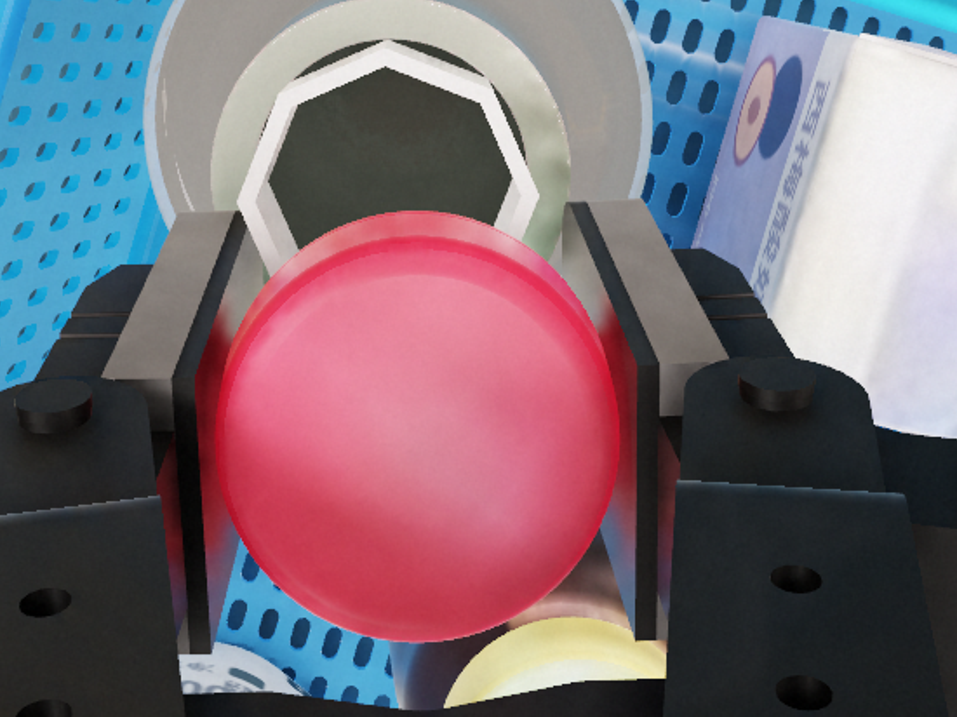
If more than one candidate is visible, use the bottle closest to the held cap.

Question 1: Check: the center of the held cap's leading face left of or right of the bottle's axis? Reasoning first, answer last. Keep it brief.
Leading end at (416, 401), bottle at (387, 198)
Gap along the axis ≈ 7.8 mm
Pushed straight on, it lands at (416, 377)
Its miss has a component of 29.0 px right
Scale that way ≈ 11.86 px/mm
Offset = 29.0 / 11.86 = 2.4 mm
Answer: Right
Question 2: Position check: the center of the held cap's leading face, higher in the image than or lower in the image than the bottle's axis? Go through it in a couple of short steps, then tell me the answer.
Leading end at (416, 401), bottle at (387, 198)
Gap along the axis ≈ 7.8 mm
Pushed straight on, it lands at (416, 377)
Its miss has a component of 178.7 px down in the image
Scale that way ≈ 11.74 px/mm
Offset = 178.7 / 11.74 = 15.2 mm
Answer: Lower
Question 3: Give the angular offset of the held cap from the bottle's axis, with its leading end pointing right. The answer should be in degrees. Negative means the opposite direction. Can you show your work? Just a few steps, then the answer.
Leading end at (416, 401)
10 mm back along its center line: (417, 428)
If it were straight, that would be at (415, 437)
The difference has a component of 1.4 px right
At about 13.45 px/mm, that's 1.4 / 13.45 = 0.1 mm
Its back end leans asin(0.1 / 10) = 1° that way, so its leading end points left
Answer: -1
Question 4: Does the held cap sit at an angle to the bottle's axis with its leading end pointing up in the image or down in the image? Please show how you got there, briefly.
Leading end at (416, 401)
10 mm back along its center line: (417, 428)
If it were straight, that would be at (415, 437)
The difference has a component of 9.6 px up in the image
At about 13.24 px/mm, that's 9.6 / 13.24 = 0.7 mm
Its back end leans asin(0.7 / 10) = 4° that way, so its leading end points down in the image
Answer: Down
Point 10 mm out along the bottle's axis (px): (385, 217)
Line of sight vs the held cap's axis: 11°
